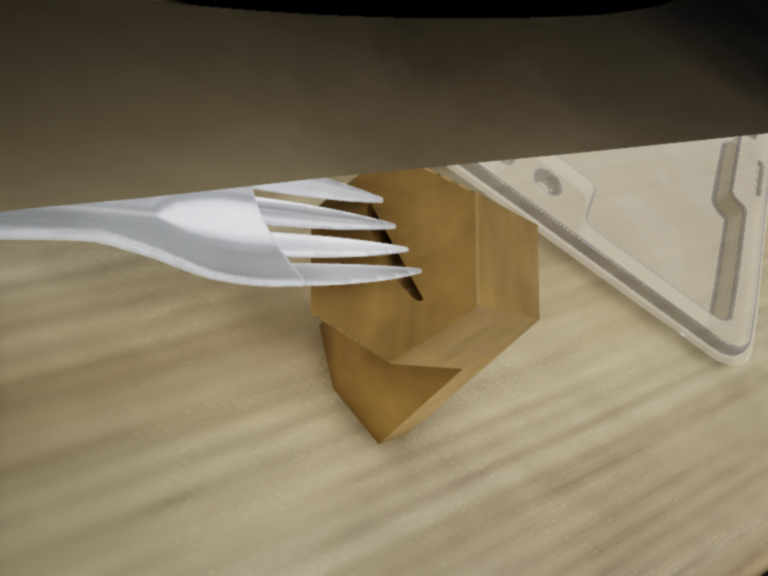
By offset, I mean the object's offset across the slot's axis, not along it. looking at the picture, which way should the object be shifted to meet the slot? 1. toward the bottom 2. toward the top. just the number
1
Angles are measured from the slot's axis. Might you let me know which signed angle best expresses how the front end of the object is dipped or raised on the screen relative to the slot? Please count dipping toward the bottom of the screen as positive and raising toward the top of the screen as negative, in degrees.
-9°
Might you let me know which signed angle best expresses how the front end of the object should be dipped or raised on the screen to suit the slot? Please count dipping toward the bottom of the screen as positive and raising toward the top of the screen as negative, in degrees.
+9°
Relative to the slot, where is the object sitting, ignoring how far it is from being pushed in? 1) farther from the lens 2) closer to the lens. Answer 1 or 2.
2
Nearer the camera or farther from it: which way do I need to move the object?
Farther from it.
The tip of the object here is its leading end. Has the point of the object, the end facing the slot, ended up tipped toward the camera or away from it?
Toward the camera
